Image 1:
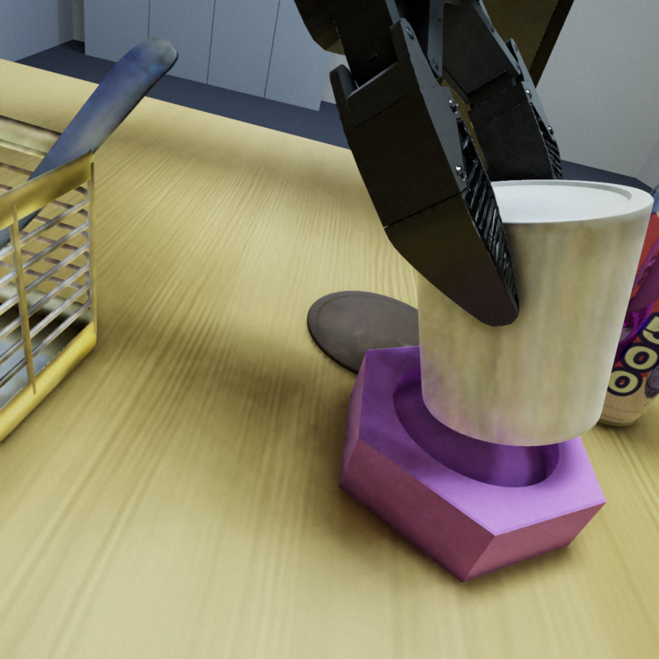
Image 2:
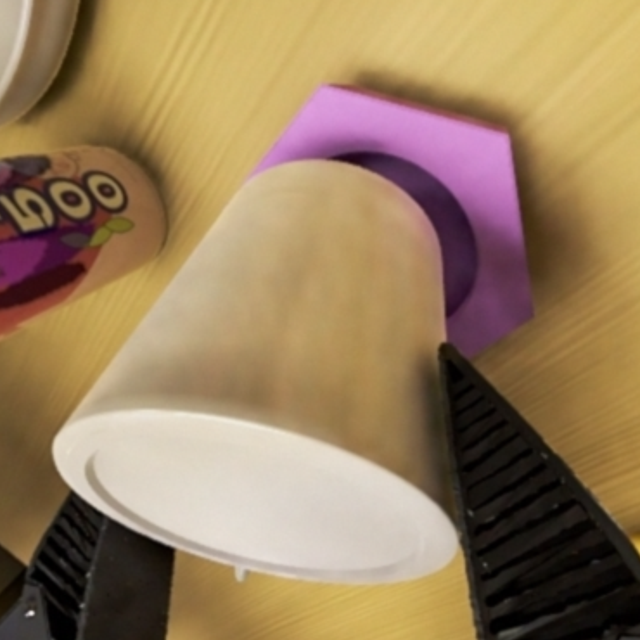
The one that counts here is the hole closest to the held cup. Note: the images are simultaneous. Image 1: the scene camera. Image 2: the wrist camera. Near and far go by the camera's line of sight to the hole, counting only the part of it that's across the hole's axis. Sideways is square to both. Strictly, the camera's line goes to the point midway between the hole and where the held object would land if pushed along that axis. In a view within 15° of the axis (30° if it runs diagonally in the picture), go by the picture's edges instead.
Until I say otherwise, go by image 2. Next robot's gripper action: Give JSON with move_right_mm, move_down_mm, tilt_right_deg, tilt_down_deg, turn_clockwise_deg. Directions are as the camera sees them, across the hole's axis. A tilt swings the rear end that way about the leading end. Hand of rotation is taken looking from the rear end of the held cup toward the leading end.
{"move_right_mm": 10.5, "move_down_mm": 4.7, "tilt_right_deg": -8, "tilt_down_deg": -20, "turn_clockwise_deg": 0}
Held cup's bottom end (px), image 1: [507, 397]
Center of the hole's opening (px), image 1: [475, 417]
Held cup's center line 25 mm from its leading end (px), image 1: [511, 349]
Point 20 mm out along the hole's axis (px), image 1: [492, 386]
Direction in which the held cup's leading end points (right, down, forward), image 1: [0.08, 0.91, 0.40]
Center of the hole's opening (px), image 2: [368, 261]
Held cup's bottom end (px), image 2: [330, 257]
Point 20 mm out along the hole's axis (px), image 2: [353, 280]
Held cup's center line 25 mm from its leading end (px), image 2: [317, 307]
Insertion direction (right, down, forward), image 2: [0.31, -0.42, 0.85]
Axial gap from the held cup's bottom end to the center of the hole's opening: 13 mm
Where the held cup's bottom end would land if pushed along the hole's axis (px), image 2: [341, 246]
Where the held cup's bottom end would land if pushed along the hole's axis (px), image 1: [495, 417]
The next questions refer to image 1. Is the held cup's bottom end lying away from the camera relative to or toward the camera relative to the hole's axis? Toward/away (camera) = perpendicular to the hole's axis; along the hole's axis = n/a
Away
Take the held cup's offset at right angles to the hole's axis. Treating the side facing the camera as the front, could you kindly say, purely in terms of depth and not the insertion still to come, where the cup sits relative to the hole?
Behind it
